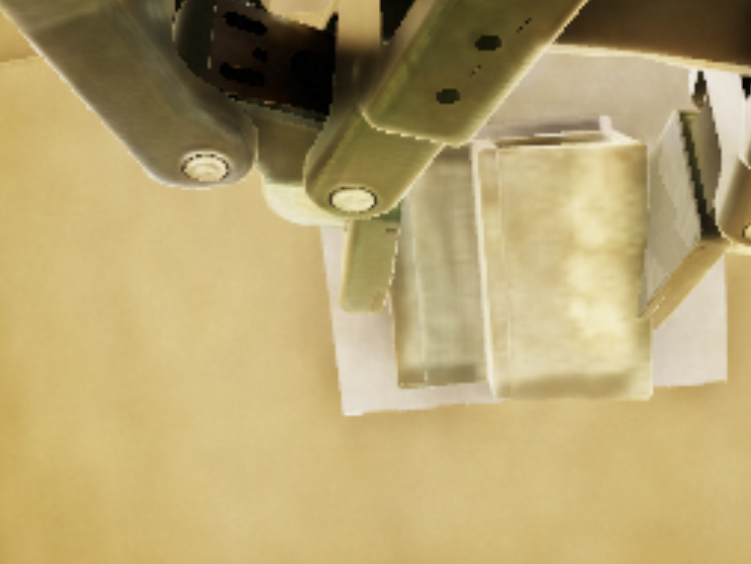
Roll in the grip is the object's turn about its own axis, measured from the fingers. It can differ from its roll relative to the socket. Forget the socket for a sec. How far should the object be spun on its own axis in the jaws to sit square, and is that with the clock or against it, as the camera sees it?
10 degrees with the clock

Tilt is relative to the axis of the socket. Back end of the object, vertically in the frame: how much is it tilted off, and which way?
4°, down

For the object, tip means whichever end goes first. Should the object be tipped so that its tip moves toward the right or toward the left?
Its tip should move toward the right.

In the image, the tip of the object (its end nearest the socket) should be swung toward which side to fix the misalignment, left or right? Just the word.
right

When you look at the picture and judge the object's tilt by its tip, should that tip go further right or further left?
The tip should go further right.

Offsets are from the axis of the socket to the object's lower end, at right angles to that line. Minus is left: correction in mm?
2 mm

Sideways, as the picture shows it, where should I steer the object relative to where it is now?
Further right

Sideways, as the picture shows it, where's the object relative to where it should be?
Too far left
